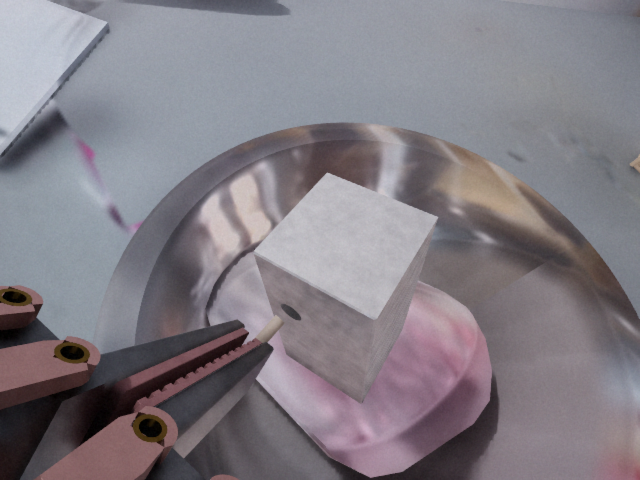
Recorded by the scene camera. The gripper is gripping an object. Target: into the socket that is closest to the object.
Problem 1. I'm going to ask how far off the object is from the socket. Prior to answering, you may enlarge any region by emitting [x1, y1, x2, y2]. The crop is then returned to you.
[240, 270, 340, 370]
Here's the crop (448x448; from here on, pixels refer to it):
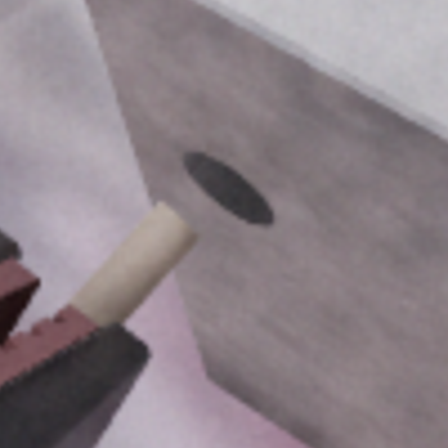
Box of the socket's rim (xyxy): [181, 150, 274, 226]
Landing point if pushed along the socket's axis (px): (216, 172)
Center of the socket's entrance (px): (227, 188)
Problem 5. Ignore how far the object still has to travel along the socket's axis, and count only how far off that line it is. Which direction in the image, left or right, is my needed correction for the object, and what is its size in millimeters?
Right, 1.6 mm
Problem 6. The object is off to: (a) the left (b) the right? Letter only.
a
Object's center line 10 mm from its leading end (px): (99, 309)
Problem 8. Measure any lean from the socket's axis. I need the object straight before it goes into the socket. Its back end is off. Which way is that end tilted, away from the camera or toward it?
Away from the camera.
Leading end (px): (180, 219)
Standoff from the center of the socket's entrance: 5.3 mm
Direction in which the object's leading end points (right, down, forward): [0.65, -0.70, 0.28]
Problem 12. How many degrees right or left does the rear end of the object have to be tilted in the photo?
4° right.
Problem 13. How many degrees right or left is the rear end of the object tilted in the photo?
4° left.
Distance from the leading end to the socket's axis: 2.2 mm
